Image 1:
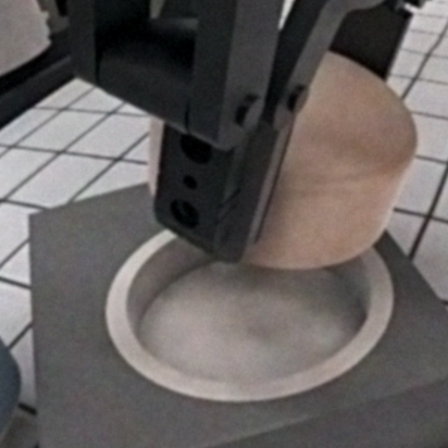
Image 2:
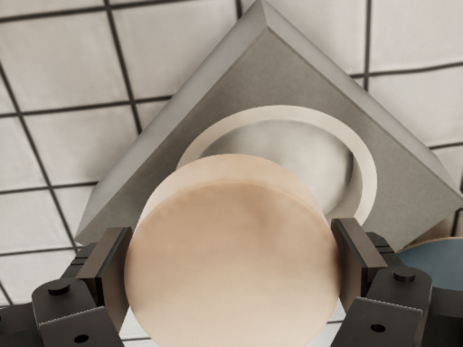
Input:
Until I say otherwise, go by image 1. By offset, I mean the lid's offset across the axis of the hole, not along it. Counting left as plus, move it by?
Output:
9 mm

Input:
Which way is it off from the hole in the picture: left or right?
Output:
Right

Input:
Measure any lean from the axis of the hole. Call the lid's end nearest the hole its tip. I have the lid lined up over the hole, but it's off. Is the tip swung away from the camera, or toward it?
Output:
Away from the camera.

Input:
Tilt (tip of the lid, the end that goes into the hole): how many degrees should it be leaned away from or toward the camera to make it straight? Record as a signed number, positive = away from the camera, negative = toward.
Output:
-9°

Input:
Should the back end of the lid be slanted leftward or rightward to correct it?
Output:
It should be slanted leftward.

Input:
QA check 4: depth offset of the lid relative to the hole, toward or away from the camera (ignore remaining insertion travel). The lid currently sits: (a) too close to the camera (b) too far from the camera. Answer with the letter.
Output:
b

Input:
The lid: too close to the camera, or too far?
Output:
Too far

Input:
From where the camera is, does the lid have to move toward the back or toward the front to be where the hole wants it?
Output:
front
